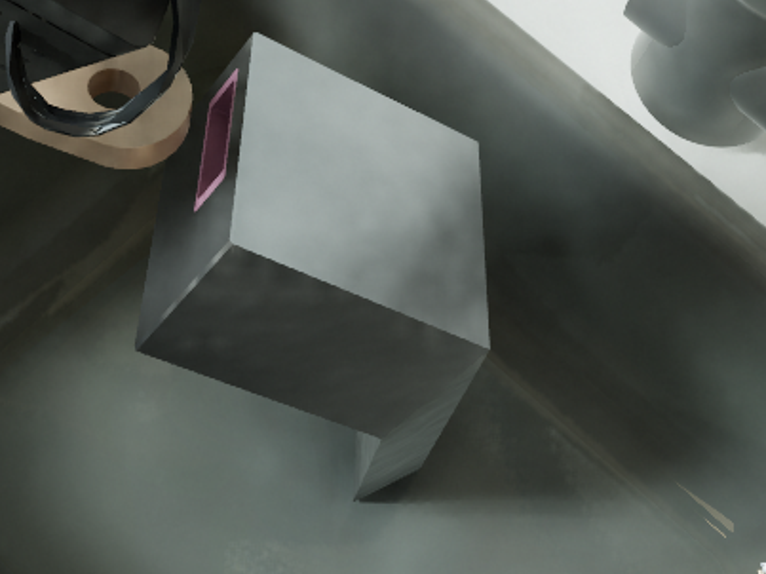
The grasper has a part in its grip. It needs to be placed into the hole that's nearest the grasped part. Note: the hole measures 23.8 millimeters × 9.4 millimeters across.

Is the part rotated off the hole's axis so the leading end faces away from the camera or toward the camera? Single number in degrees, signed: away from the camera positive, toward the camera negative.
-21
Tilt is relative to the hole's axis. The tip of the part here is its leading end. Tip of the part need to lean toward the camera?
No
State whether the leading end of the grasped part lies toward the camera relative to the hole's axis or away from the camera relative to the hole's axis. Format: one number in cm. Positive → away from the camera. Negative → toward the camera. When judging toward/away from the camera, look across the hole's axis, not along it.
-0.44
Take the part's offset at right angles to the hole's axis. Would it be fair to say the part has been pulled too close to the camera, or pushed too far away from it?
pulled
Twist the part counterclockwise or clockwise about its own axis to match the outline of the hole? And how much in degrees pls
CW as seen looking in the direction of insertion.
Counterclockwise, 16°
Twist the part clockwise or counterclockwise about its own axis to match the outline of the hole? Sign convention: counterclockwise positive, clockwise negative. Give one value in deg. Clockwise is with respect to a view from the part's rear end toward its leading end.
16
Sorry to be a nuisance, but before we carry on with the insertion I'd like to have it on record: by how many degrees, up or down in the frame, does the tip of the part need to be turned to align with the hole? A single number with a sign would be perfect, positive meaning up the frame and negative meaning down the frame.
-7°
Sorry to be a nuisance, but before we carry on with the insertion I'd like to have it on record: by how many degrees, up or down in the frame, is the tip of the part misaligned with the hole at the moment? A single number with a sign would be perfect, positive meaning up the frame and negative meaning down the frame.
+7°
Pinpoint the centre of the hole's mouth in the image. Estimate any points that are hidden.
(216, 137)
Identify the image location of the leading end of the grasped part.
(187, 123)
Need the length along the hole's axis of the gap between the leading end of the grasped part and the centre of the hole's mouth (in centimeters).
0.71 cm
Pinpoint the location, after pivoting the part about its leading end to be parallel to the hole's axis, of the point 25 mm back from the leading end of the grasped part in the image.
(54, 63)
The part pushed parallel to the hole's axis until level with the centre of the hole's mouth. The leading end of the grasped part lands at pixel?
(223, 139)
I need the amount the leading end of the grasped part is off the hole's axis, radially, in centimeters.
0.44 cm
